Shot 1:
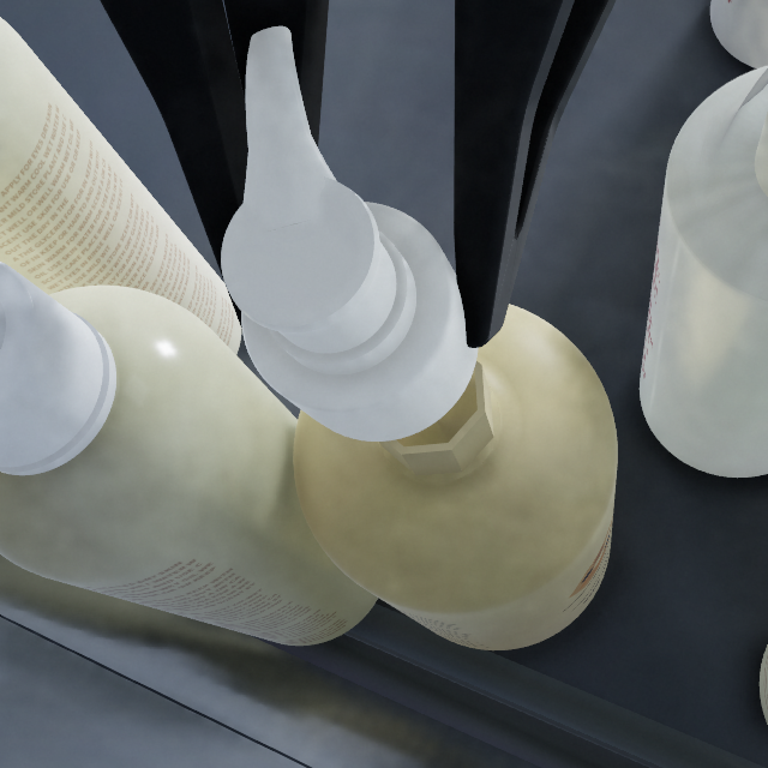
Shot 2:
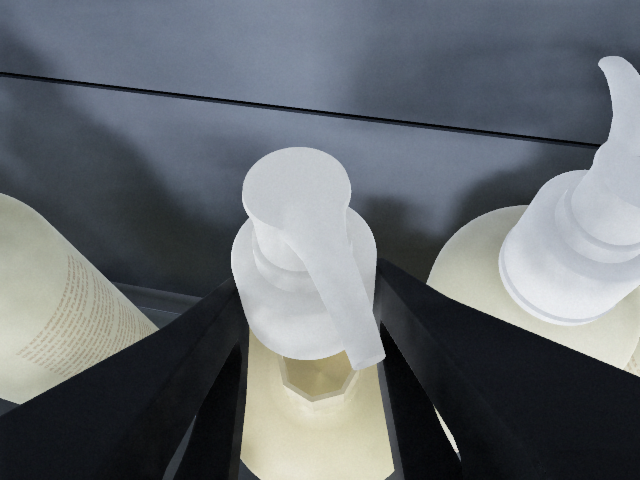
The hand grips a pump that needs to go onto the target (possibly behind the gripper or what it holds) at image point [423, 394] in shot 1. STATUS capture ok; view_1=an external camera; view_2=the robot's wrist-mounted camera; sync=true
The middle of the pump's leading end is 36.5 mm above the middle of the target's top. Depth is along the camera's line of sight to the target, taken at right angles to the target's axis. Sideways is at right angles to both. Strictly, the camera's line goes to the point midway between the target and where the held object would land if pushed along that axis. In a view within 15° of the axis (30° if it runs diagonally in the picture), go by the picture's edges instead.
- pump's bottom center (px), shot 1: (380, 344)
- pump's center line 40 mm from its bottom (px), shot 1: (295, 247)
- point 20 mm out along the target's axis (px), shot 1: (404, 355)
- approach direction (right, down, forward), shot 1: [0.20, 0.34, 0.92]
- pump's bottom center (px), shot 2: (308, 298)
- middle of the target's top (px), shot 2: (317, 359)
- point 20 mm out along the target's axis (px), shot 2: (314, 338)
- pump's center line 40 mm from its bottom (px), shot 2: (295, 184)
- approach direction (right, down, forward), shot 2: [0.04, 0.46, 0.89]
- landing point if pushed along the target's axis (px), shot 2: (316, 343)
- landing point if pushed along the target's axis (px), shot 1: (420, 418)
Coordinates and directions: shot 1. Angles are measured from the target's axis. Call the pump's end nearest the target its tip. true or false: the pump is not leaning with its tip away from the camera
false
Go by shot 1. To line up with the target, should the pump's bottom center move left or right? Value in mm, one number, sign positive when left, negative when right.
-2.5
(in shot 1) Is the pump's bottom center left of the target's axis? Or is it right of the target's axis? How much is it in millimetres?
left, 2.5 mm
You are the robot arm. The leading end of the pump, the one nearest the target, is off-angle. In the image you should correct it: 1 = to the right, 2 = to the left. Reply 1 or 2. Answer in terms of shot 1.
2
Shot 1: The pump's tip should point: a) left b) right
a
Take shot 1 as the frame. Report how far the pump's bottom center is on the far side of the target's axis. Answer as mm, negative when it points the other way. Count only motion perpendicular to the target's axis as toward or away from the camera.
-3.9
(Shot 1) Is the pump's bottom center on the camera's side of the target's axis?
yes
